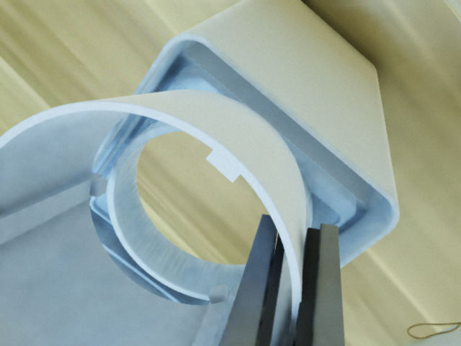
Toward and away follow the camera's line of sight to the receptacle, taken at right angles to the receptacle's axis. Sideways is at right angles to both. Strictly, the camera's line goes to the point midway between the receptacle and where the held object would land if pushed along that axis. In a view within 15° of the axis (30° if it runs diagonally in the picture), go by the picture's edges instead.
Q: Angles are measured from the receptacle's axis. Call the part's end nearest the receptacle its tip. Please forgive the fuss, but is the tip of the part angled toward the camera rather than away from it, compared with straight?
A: No
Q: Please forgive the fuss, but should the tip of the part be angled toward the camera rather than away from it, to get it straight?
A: Yes
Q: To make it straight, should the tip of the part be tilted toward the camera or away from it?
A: The tip should be tilted 14.5° toward the camera.
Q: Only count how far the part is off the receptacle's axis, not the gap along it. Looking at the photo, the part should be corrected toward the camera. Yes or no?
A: No
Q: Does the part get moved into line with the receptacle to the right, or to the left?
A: right
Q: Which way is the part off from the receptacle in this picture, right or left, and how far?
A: Left, 8.3 mm
